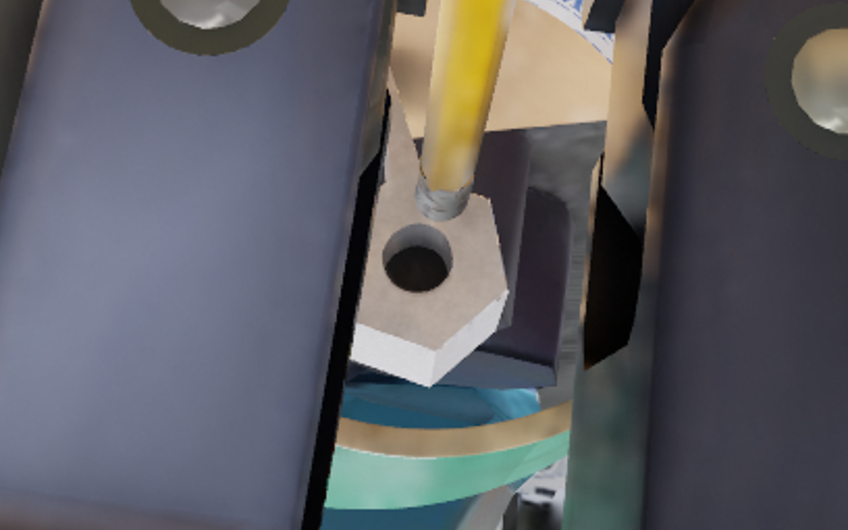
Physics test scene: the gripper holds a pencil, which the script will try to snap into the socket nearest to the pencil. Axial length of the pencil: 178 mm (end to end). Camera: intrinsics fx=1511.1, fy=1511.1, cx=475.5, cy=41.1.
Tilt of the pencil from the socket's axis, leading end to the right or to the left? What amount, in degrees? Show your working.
Leading end at [441, 195]
50 mm back along its center line: [464, 71]
If it were straight, that would be at [457, 72]
The difference has a component of 7.2 px to the right
At about 8.71 px/mm, that's 7.2 / 8.71 = 0.8 mm
Its back end leans asin(0.8 / 50) = 1° that way, so its leading end points to the left
=> Left, 1°
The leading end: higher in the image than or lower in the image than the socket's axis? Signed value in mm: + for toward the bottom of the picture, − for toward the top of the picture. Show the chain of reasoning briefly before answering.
Leading end at [441, 195], socket at [418, 258]
Gap along the axis ≈ 45.5 mm
Pushed straight in, it lands at [432, 270]
Its miss has a component of 12.1 px toward the bottom of the picture
Scale that way ≈ 5.66 px/mm
Offset = 12.1 / 5.66 = 2.1 mm
=> 2.1
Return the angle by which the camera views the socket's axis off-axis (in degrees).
14°
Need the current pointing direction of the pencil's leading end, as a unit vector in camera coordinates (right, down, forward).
[-0.07, 0.38, 0.92]
